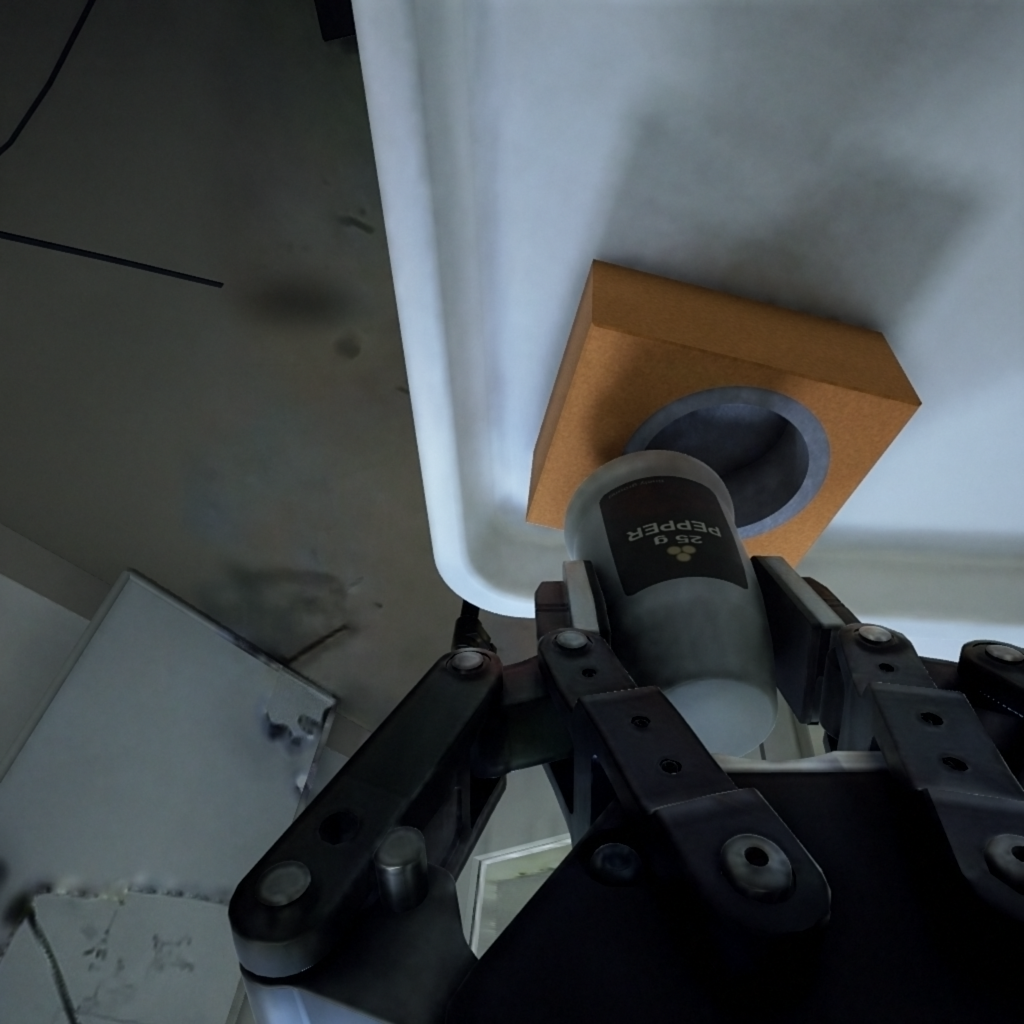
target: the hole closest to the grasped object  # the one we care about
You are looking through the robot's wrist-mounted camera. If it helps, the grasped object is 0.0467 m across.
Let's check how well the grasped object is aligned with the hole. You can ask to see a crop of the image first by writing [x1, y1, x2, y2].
[390, 340, 940, 890]
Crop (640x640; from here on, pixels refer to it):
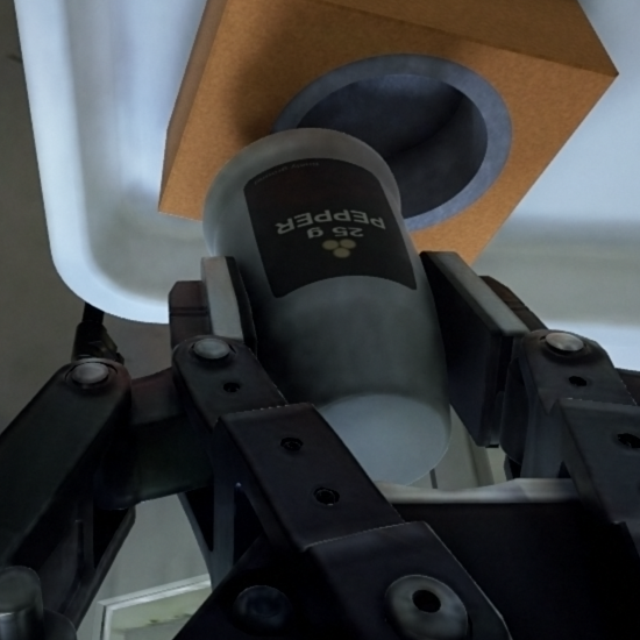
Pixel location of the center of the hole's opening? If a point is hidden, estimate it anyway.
[385, 154]
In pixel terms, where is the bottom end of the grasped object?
[298, 212]
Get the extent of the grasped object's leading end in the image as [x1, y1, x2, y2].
[201, 125, 396, 287]
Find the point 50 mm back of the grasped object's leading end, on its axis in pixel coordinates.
[342, 361]
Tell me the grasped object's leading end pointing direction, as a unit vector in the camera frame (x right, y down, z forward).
[0.00, -0.55, 0.84]
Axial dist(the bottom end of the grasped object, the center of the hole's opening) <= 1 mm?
no
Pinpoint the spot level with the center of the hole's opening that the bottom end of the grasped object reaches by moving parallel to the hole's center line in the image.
[295, 170]
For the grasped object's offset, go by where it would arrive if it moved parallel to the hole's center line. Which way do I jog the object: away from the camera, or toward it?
toward
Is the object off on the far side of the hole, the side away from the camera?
Yes
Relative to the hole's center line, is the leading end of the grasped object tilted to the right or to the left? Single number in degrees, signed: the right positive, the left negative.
-8
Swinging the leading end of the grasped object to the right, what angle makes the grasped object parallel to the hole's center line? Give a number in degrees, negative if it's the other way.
8
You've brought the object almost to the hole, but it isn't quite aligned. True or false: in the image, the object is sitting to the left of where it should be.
True
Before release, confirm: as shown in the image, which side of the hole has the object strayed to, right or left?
Left
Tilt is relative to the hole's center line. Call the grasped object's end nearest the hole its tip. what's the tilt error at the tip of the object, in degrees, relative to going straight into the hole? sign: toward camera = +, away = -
-9°
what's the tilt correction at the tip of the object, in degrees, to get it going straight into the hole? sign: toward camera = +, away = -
+9°
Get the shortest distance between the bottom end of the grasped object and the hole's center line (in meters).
0.0220 m
